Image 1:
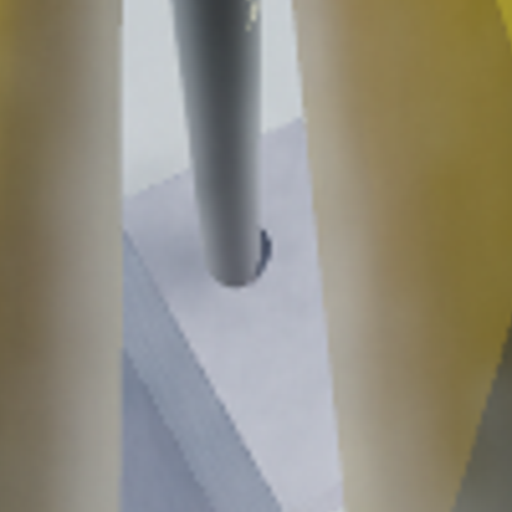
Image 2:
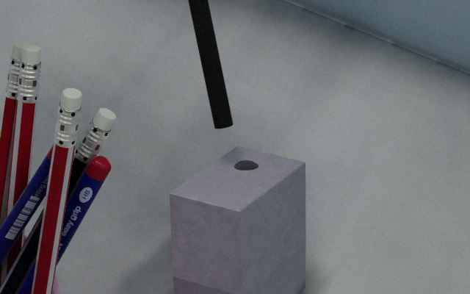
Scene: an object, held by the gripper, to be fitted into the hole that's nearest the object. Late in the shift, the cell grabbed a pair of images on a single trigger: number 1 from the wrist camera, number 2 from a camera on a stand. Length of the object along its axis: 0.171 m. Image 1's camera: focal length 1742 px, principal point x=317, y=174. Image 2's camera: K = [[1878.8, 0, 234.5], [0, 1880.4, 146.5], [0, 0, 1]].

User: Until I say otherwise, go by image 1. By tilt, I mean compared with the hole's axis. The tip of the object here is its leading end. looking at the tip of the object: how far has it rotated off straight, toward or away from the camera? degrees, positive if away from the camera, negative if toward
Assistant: +9°
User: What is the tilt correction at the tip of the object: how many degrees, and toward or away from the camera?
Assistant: 9° toward the camera
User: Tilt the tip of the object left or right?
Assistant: Left
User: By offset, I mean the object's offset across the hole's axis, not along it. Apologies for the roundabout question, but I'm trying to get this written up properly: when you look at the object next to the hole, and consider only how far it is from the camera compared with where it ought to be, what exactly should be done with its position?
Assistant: Move it farther from the camera
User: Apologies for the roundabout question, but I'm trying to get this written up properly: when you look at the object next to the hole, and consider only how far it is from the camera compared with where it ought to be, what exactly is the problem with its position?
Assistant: It's too close to the camera
